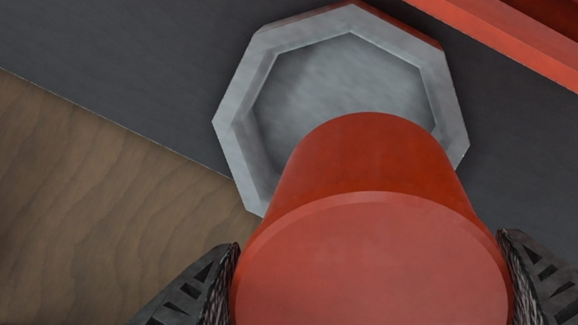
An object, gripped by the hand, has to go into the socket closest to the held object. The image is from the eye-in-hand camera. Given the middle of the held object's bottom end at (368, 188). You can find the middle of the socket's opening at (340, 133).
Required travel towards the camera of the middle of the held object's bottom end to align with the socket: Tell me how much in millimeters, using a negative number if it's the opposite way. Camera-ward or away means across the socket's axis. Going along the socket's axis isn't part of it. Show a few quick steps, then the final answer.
Leading end at (368, 188), socket at (340, 133)
Gap along the axis ≈ 26.0 mm
Pushed straight in, it lands at (369, 145)
Its miss has a component of 9.4 px farther from the camera
Scale that way ≈ 4.23 px/mm
Offset = 9.4 / 4.23 = 2.2 mm
Answer: 2.2

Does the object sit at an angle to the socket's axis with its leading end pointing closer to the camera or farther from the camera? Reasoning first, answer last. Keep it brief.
Leading end at (368, 188)
30 mm back along its center line: (371, 297)
If it were straight, that would be at (367, 268)
The difference has a component of 30.6 px farther from the camera
At about 6.23 px/mm, that's 30.6 / 6.23 = 4.9 mm
Its rear end leans asin(4.9 / 30) = 9° that way, so its leading end points closer to the camera
Answer: Closer

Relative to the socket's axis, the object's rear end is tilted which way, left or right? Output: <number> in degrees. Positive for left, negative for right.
-2

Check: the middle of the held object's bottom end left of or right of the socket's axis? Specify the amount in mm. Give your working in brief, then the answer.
Leading end at (368, 188), socket at (340, 133)
Gap along the axis ≈ 26.0 mm
Pushed straight in, it lands at (369, 145)
Its miss has a component of 29.5 px right
Scale that way ≈ 4.44 px/mm
Offset = 29.5 / 4.44 = 6.6 mm
Answer: 6.6 mm right

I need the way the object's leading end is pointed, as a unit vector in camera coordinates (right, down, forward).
[-0.02, -0.42, 0.91]

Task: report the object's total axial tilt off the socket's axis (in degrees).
10
